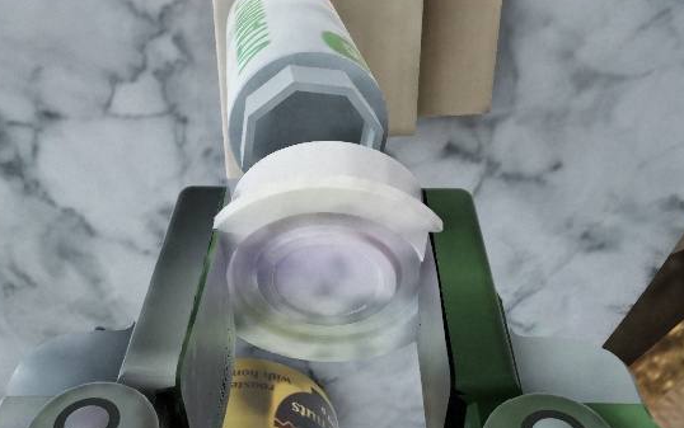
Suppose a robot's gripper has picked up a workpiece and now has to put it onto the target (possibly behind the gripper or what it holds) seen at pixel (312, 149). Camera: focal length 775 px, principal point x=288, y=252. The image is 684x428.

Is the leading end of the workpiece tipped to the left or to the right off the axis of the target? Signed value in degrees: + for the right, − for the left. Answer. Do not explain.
11.0
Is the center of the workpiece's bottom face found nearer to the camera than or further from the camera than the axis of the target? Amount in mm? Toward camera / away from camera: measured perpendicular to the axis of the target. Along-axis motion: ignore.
Further, 3 mm
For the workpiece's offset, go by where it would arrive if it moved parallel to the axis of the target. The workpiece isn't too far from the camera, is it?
Yes, it is.
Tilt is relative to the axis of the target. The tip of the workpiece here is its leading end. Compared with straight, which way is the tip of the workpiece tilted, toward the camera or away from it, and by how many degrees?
Toward the camera, 14.4°
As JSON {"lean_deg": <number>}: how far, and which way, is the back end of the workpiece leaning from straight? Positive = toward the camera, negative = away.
{"lean_deg": -14.4}
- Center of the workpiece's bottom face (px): x=328, y=217
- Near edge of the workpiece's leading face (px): x=303, y=140
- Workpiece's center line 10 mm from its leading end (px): x=327, y=268
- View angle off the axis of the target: 22.8 degrees
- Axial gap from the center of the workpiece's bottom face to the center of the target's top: 18 mm
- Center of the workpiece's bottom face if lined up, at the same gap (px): x=324, y=198
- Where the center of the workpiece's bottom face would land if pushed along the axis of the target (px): x=315, y=167
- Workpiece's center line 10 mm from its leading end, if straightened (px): x=337, y=251
